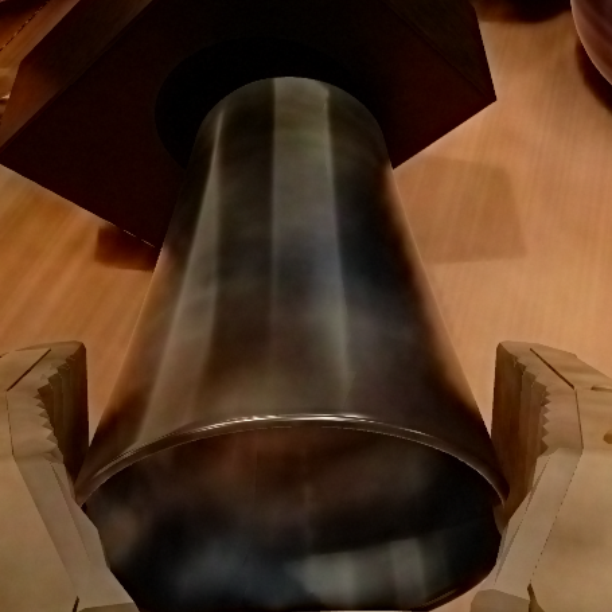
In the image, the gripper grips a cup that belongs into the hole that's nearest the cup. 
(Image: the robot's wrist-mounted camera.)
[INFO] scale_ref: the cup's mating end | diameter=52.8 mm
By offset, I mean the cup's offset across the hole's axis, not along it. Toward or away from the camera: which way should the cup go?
Toward the camera

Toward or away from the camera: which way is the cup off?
Away from the camera

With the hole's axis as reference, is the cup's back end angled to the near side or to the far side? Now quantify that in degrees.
6 deg to the near side

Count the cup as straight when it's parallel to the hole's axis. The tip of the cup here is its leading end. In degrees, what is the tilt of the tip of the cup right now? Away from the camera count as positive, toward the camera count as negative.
+6°

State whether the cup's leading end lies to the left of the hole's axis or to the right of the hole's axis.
right

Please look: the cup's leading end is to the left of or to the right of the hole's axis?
right

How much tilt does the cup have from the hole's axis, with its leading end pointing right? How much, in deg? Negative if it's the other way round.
0

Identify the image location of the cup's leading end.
(290, 151)

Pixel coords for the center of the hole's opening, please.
(263, 123)

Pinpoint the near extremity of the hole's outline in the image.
(262, 37)

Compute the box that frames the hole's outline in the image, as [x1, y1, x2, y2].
[155, 37, 368, 195]

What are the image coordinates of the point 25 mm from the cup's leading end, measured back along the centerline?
(290, 216)

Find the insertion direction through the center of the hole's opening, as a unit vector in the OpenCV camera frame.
[-0.06, -0.75, 0.65]

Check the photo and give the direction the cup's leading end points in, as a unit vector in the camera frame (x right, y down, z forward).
[-0.06, -0.68, 0.73]

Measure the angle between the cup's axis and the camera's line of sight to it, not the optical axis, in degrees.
38

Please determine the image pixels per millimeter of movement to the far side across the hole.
2.9

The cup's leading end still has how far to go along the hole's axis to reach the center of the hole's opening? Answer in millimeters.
4 mm

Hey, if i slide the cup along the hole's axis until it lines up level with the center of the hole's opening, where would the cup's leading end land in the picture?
(290, 139)

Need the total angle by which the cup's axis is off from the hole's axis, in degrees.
6
